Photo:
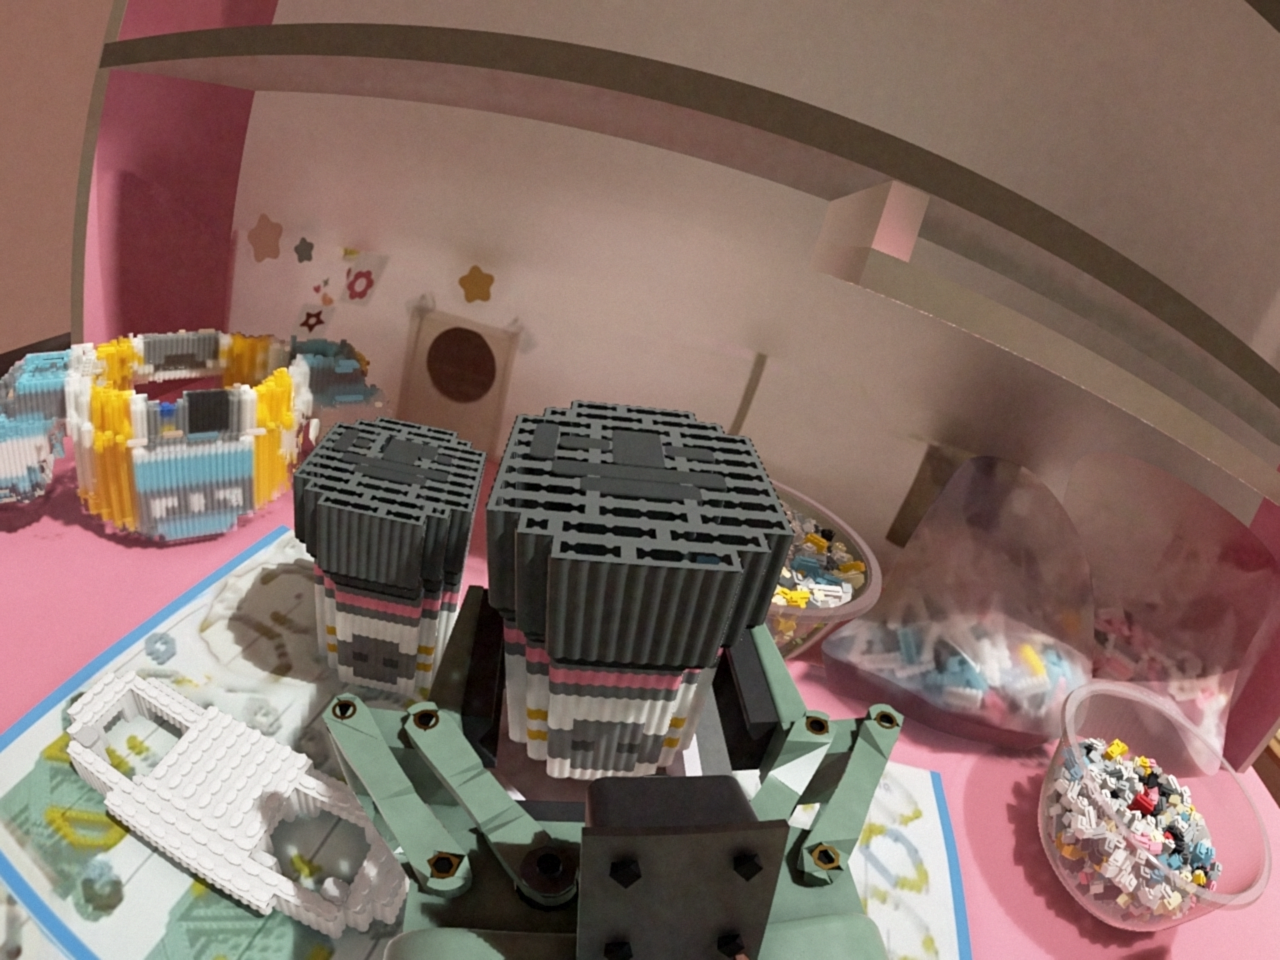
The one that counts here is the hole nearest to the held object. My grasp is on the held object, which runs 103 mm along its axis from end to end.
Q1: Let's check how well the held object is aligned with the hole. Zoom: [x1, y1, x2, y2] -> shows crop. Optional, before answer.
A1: [330, 350, 940, 960]
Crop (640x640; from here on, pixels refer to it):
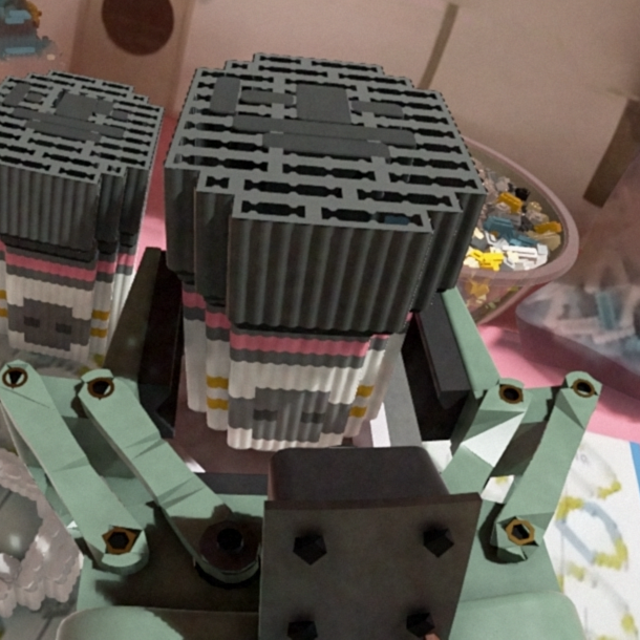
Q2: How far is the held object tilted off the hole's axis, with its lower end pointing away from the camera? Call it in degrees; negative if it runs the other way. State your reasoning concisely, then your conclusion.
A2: If it were straight, the held object would be seen about 44° from end-on
It's seen about 39° from end-on
Its top leans 44 - 39 = 5° closer to the camera, so its lower end points farther from the camera
So: 5
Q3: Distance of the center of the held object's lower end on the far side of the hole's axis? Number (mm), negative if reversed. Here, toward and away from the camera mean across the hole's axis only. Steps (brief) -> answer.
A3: Lower end at [283, 388], hole at [276, 420]
Gap along the axis ≈ 6.6 mm
Pushed straight in, it lands at [278, 401]
Its miss has a component of 18.5 px farther from the camera
Scale that way ≈ 2.2 px/mm
Offset = 18.5 / 2.2 = 8.4 mm
So: 8.4
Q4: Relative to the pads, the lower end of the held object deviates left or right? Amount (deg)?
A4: 1° left
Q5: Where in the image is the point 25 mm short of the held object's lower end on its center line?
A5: [290, 337]
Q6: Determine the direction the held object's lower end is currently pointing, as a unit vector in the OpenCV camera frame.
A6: [-0.13, 0.88, 0.47]
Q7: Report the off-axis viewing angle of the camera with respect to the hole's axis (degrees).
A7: 41
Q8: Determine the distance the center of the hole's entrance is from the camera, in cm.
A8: 21.6 cm
